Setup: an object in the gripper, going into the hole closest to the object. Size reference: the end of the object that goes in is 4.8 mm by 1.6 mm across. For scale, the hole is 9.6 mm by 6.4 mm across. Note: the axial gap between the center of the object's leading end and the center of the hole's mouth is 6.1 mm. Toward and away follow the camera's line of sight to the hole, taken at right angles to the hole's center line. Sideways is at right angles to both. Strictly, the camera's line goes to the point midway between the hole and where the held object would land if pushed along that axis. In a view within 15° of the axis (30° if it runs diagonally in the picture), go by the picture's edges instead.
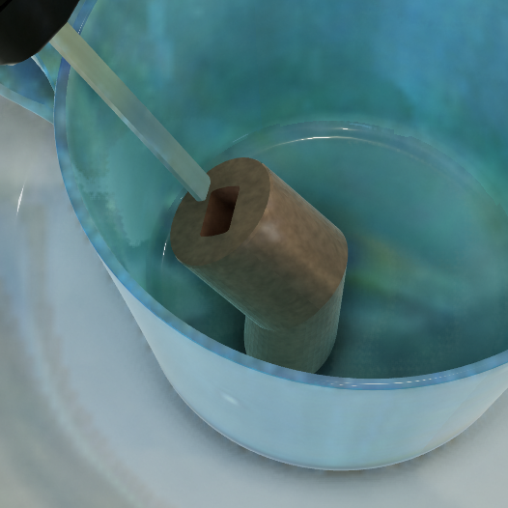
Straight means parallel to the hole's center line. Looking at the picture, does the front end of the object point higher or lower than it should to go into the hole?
lower
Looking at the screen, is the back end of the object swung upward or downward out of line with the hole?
upward
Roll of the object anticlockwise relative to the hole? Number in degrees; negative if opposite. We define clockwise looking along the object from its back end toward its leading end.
-3
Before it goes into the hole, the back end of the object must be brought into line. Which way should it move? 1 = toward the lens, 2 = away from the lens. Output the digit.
2
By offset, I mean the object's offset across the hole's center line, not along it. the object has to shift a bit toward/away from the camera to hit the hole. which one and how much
away, 2 mm
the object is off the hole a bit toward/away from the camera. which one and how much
toward, 2 mm
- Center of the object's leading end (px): (205,190)
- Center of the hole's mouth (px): (219,211)
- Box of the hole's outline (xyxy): [198, 183, 241, 238]
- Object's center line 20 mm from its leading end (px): (142,124)
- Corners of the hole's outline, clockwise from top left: (211,190), (241,183), (228,232), (198,238)
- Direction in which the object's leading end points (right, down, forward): [0.44, 0.52, 0.73]
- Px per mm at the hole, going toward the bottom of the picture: 6.1
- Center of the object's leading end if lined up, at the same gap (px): (196,191)
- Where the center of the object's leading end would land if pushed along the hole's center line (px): (228,210)
